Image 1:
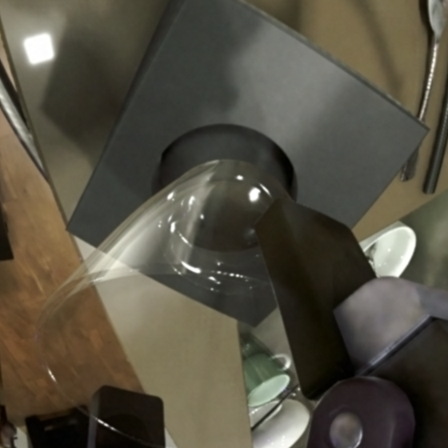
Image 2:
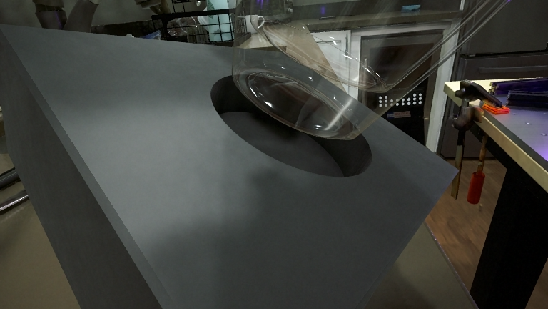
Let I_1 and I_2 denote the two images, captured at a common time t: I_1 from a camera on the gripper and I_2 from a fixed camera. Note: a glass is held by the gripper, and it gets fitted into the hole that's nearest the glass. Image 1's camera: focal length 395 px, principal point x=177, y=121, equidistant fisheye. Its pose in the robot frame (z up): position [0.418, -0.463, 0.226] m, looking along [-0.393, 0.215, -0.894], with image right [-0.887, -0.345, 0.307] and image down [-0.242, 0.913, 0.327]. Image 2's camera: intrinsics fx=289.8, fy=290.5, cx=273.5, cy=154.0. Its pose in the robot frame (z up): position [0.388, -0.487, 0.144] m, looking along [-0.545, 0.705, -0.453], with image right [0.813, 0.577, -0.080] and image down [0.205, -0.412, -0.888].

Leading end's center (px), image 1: x=227, y=213
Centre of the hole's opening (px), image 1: x=223, y=193
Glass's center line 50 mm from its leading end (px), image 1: x=212, y=313
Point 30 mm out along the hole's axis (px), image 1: x=217, y=242
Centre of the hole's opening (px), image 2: x=295, y=117
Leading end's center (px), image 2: x=296, y=101
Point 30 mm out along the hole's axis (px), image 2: x=342, y=22
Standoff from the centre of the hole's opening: 3 mm
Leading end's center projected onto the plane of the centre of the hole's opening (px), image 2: x=293, y=107
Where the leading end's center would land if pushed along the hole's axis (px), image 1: x=228, y=209
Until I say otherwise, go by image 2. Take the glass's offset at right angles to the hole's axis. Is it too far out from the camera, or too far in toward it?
Too far out from the camera, 7 mm.
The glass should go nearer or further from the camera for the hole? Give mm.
Nearer, 7 mm.
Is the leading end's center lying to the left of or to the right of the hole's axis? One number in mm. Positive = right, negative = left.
-2
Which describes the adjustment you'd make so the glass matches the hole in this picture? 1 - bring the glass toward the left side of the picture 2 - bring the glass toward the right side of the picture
2
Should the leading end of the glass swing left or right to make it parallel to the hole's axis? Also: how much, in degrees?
Right, 1 degree
